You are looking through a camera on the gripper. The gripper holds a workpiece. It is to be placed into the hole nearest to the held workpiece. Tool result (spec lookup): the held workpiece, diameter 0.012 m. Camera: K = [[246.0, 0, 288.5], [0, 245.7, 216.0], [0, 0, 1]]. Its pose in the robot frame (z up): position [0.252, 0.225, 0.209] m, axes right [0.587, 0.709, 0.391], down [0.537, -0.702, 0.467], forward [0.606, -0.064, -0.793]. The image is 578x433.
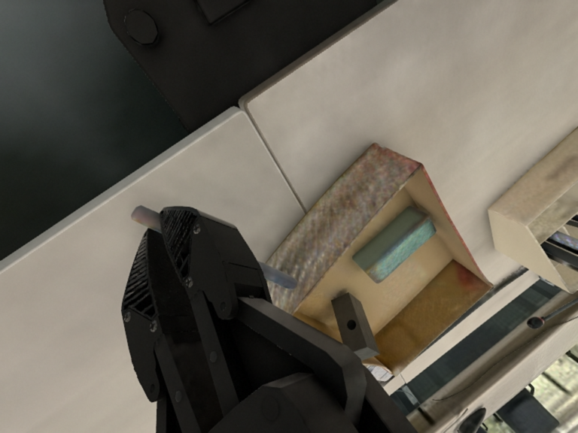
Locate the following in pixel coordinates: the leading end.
[293, 284]
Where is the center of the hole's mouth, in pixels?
[351, 324]
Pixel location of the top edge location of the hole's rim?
[350, 319]
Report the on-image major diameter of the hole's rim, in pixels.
10 px
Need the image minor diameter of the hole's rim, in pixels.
9 px
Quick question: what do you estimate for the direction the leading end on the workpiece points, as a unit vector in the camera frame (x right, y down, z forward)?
[0.68, 0.46, 0.57]
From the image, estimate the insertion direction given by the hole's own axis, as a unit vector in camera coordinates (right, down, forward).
[0.59, 0.54, 0.61]
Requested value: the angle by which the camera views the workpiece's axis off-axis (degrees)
46 deg
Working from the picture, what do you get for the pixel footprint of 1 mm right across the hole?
0.7
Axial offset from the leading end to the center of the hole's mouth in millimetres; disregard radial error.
Unclear at this size: probably 134 to 171 mm. A closer look would help.
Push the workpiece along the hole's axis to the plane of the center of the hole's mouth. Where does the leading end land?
[356, 325]
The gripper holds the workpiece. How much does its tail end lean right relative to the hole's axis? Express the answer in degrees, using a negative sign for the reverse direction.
-7
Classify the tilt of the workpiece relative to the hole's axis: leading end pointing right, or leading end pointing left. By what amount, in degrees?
right, 7 deg
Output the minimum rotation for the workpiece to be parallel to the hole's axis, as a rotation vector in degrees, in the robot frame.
[0, 2, -7]
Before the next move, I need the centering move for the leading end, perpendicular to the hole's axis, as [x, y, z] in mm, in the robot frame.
[0.0, -5.4, -5.0]
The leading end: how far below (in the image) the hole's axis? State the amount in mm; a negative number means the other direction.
1.7
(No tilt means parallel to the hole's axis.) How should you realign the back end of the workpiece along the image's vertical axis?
Tilt it up
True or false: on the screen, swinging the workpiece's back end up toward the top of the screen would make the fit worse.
False
